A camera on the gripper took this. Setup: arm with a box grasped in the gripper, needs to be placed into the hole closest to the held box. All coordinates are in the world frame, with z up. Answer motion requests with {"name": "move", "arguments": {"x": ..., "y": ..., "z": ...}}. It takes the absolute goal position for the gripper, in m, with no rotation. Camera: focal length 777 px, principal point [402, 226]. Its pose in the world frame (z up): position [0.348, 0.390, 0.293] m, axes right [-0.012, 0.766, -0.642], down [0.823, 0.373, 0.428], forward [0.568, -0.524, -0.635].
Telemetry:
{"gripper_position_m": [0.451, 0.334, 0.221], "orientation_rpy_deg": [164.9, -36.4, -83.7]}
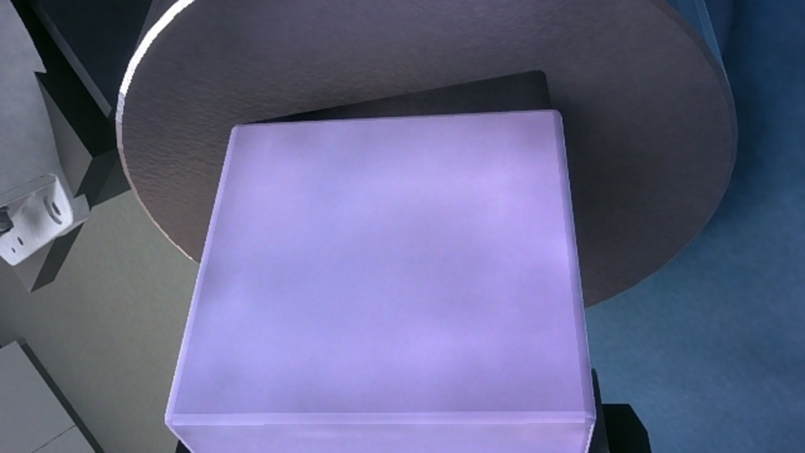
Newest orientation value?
[164.9, -36.4, -83.7]
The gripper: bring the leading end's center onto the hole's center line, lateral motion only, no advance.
{"name": "move", "arguments": {"x": 0.455, "y": 0.335, "z": 0.219}}
